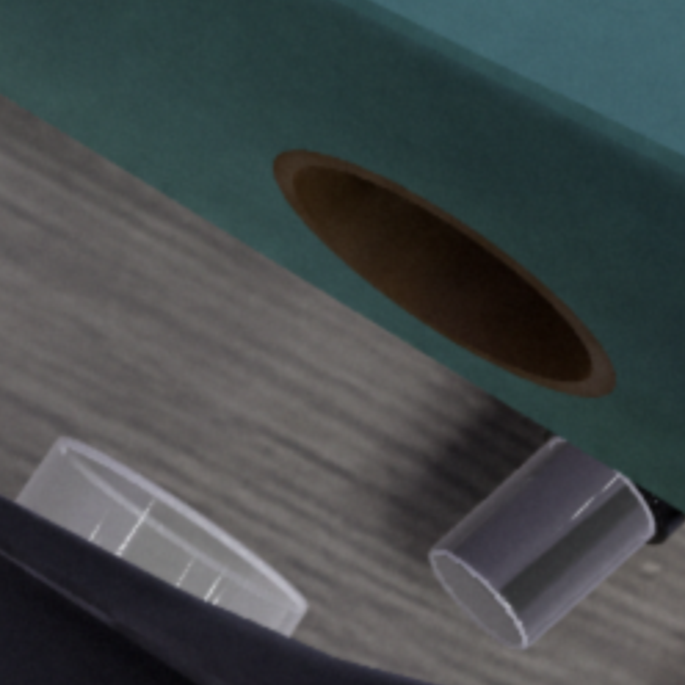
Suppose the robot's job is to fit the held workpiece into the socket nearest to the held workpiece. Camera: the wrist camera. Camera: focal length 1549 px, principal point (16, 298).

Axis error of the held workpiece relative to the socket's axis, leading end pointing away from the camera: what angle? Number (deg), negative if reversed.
+3.7

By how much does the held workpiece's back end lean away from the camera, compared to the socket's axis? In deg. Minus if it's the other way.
-3.7

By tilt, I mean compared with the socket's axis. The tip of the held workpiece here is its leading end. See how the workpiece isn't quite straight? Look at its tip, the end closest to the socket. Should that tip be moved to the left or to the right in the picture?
Right

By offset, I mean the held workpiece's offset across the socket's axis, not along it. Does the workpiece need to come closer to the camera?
Yes.
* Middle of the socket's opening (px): (436, 275)
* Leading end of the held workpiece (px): (181, 520)
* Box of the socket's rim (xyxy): [292, 165, 592, 382]
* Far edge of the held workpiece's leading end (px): (175, 534)
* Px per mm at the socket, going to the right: 12.4
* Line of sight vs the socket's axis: 75.1°
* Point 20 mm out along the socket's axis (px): (292, 469)
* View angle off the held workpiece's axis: 83.9°
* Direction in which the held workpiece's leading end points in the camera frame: [0.57, -0.80, 0.16]
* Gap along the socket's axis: 28.4 mm
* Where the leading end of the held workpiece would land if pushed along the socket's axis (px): (373, 264)
